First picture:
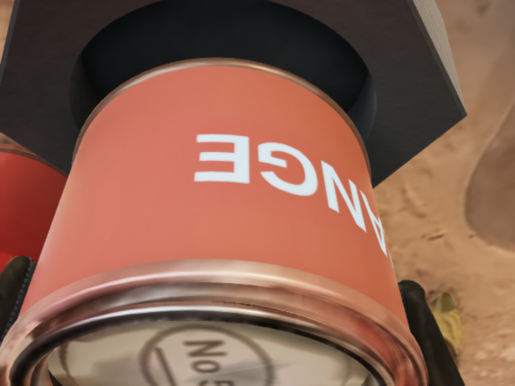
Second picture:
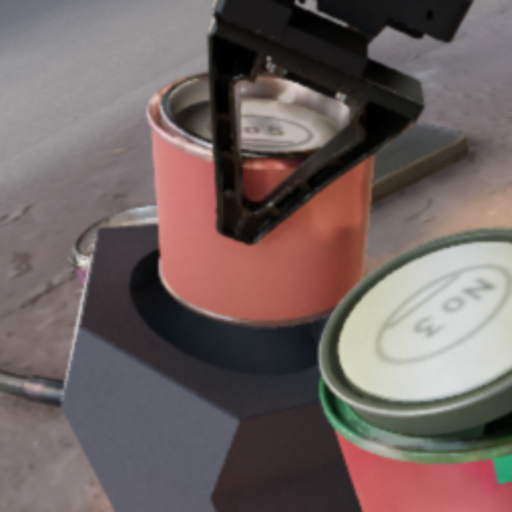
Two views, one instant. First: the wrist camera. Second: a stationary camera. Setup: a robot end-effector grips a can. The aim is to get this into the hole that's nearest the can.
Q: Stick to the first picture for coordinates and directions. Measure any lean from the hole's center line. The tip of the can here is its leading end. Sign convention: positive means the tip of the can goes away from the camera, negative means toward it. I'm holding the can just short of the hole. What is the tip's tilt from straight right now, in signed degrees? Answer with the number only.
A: 15.4
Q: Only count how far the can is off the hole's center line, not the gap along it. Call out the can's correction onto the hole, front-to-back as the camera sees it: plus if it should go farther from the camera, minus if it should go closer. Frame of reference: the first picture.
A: -6 mm
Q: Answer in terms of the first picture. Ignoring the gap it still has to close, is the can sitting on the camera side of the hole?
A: No
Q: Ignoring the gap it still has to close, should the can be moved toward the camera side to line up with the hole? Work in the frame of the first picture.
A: Yes
